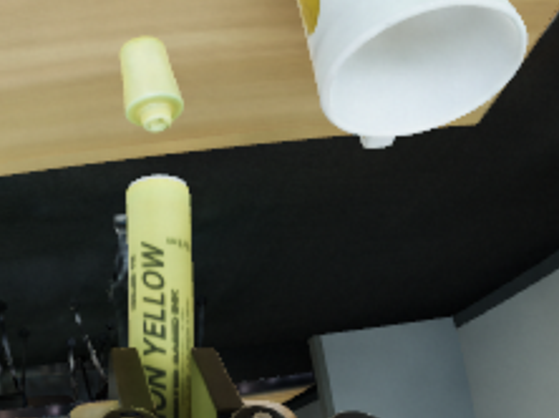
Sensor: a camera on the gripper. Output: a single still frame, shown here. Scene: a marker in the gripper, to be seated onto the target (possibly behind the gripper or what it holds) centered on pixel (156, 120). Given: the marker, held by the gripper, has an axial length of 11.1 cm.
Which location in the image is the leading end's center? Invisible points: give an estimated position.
(157, 188)
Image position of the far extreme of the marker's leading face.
(160, 201)
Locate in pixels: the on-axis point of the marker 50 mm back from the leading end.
(162, 356)
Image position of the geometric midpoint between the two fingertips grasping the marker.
(158, 381)
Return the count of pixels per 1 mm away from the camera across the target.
1.7
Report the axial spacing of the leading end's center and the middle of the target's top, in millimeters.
23.4 mm
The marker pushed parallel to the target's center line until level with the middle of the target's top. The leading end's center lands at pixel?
(145, 122)
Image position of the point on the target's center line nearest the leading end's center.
(169, 186)
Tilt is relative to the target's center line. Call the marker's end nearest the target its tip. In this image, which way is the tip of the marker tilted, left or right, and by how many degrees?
Right, 7 degrees
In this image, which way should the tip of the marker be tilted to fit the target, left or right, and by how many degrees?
Left, 7 degrees
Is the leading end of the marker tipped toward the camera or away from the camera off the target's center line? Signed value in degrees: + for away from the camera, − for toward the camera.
0
